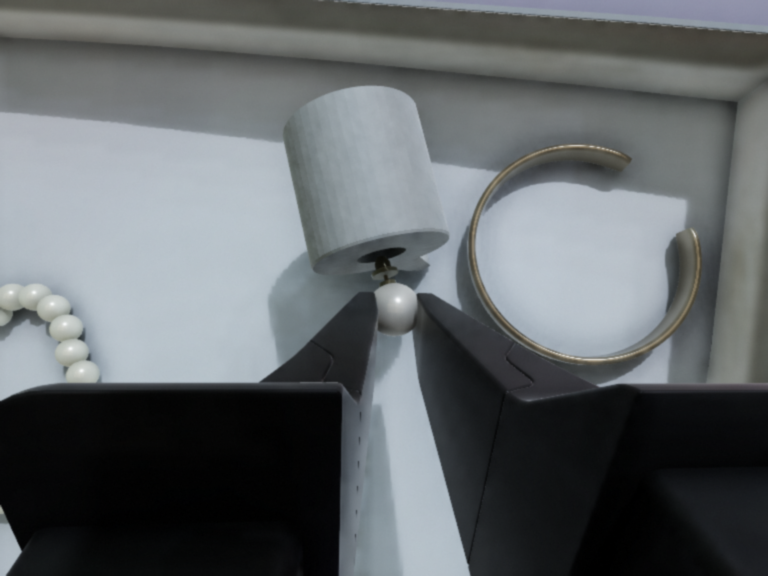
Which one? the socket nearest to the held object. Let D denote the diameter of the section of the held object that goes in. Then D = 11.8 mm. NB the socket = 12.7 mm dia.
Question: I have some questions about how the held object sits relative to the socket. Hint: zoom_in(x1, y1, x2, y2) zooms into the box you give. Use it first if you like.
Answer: zoom_in(310, 230, 440, 360)
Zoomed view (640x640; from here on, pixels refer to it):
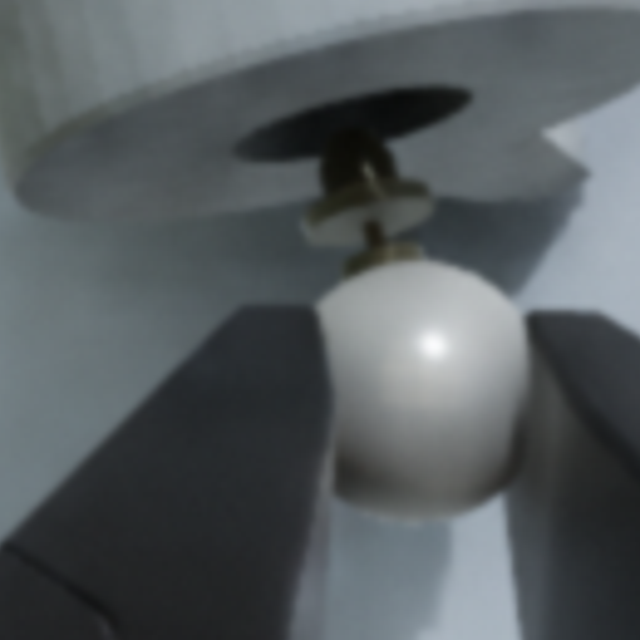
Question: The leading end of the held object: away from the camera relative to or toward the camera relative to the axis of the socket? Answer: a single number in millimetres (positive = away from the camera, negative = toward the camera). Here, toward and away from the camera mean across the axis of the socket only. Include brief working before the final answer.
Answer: Leading end at (347, 131), socket at (352, 125)
Gap along the axis ≈ 0.3 mm
Pushed straight in, it lands at (345, 125)
Its miss has a component of 1.9 px toward the camera
Scale that way ≈ 4.11 px/mm
Offset = 1.9 / 4.11 = 0.5 mm
Answer: -0.5
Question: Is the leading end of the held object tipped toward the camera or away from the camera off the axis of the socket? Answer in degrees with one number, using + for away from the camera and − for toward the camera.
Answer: +7
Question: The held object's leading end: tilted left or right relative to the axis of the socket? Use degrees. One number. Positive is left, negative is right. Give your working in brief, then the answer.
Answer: Leading end at (347, 131)
20 mm back along its center line: (446, 509)
If it were straight, that would be at (439, 515)
The difference has a component of 7.9 px right
At about 20.31 px/mm, that's 7.9 / 20.31 = 0.4 mm
Its back end leans asin(0.4 / 20) = 1° that way, so its leading end points left
Answer: +1
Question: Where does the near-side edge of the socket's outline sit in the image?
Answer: (345, 98)
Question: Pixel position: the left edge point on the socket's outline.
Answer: (231, 154)
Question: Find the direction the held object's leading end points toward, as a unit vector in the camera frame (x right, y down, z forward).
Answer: [-0.24, -0.94, 0.25]
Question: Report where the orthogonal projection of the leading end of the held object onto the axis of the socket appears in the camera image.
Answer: (353, 132)
